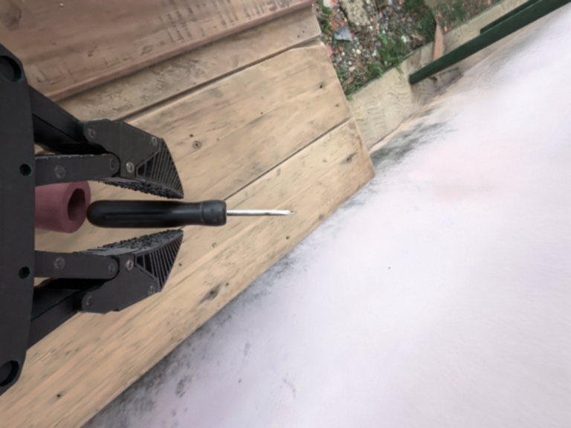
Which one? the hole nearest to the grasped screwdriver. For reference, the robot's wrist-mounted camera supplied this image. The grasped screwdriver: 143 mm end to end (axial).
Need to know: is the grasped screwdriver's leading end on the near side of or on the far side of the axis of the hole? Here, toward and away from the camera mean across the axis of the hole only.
Far side
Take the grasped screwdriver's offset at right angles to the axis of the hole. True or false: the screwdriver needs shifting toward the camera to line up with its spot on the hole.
True
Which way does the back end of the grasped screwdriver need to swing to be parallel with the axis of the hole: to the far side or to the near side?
Far side
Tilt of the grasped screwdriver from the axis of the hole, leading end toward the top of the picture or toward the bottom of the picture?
Down
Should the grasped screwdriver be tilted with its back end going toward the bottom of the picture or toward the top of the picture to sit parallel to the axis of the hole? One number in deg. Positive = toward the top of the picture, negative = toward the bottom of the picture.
-10
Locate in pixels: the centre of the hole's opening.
(76, 205)
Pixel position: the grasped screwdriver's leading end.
(87, 213)
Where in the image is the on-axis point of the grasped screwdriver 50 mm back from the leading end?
(167, 213)
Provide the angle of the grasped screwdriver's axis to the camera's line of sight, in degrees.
66°
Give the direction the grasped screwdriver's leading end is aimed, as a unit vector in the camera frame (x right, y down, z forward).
[-0.98, 0.00, -0.18]
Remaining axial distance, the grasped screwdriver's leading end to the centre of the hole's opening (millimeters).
3 mm
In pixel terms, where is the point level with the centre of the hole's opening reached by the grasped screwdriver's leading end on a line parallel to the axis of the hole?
(82, 212)
